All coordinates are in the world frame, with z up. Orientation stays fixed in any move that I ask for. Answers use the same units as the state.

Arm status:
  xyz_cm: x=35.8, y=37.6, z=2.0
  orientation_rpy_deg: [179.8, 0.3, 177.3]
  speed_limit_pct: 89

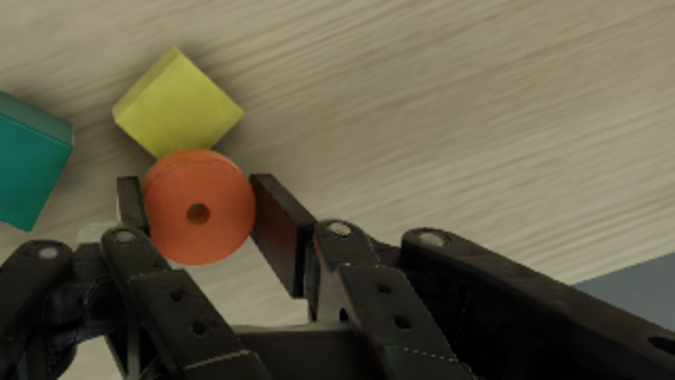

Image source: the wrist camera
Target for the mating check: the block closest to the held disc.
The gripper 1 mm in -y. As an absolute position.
x=35.8, y=37.5, z=2.0
